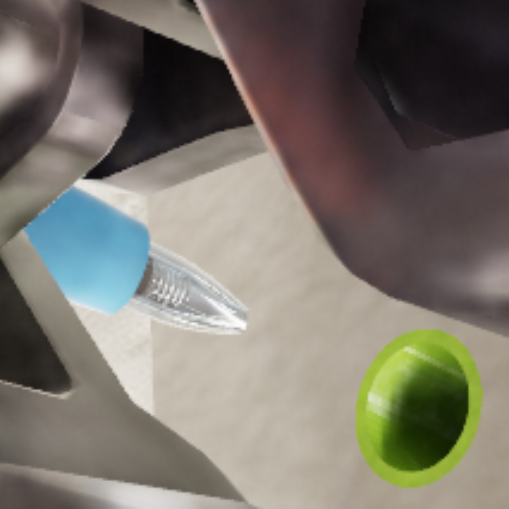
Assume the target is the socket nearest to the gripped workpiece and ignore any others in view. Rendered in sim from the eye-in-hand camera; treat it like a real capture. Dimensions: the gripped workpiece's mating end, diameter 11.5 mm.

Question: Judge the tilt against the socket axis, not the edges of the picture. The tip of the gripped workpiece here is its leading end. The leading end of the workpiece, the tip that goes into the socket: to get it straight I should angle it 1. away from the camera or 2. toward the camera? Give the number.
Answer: 1
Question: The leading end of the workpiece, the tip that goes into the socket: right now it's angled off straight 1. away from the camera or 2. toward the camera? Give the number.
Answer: 2
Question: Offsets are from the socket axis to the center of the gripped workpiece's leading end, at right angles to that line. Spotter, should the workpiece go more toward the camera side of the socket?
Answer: Yes
